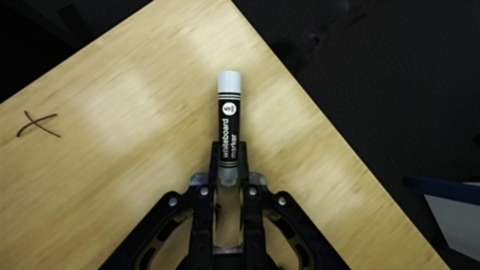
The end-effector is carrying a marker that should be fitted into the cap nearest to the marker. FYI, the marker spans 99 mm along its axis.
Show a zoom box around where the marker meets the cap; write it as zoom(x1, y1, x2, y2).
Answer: zoom(190, 120, 300, 230)
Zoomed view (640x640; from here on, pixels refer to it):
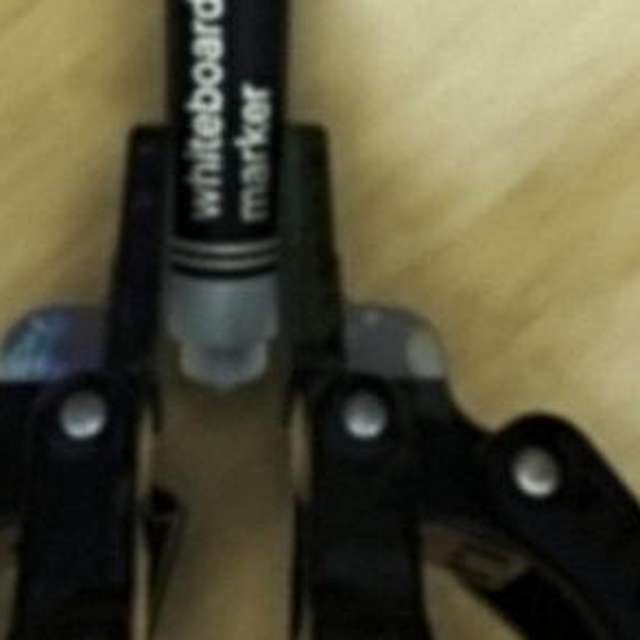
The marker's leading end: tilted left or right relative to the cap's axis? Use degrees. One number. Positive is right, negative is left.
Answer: 13.7
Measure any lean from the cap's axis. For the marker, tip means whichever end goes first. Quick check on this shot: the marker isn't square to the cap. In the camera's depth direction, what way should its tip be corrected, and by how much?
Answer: Toward the camera, 12.7°
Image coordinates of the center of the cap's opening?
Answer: [136, 496]
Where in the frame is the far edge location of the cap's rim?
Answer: [141, 482]
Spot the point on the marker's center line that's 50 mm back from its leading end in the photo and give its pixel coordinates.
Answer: [226, 72]
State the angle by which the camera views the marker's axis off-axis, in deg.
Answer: 64.2°
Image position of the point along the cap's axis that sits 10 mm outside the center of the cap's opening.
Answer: [153, 432]
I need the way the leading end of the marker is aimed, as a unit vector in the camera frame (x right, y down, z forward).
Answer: [-0.02, 0.99, 0.15]
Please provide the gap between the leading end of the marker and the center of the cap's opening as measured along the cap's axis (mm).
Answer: 18.4 mm
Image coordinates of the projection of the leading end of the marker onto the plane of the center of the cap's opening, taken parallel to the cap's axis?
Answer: [192, 508]
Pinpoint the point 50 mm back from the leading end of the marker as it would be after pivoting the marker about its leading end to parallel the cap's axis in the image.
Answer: [305, 81]
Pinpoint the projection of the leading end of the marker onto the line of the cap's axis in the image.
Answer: [168, 378]
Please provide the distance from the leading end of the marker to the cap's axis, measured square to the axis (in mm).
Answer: 8.8 mm
